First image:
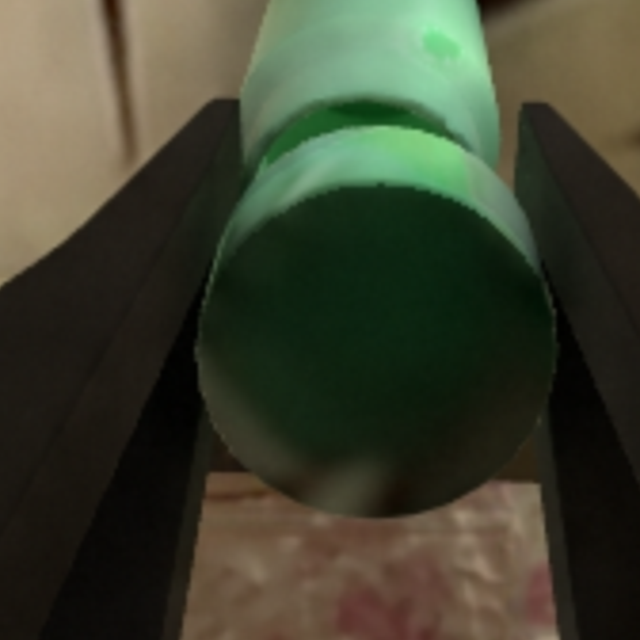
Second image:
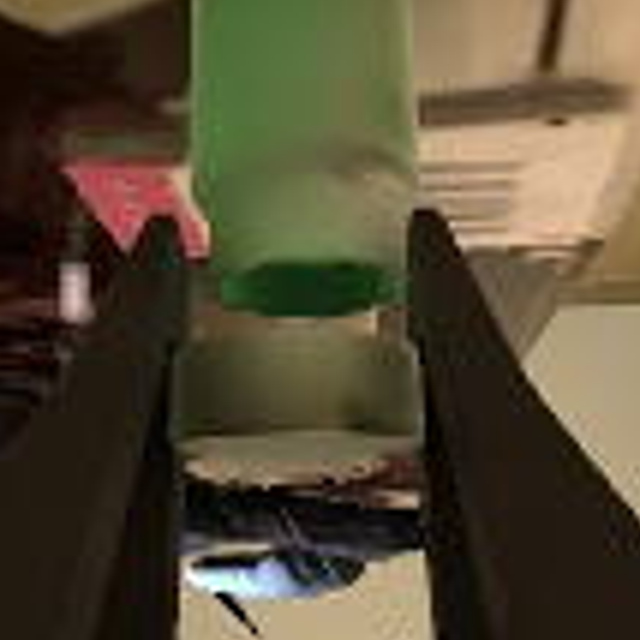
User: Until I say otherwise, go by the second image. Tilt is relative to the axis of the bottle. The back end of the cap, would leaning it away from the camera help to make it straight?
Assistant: No
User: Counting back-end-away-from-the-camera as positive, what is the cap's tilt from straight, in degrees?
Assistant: 3.2 degrees
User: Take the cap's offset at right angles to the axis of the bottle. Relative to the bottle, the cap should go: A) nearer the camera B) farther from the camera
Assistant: B
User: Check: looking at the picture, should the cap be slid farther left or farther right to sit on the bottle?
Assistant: Farther right
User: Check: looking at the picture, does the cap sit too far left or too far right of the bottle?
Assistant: Too far left
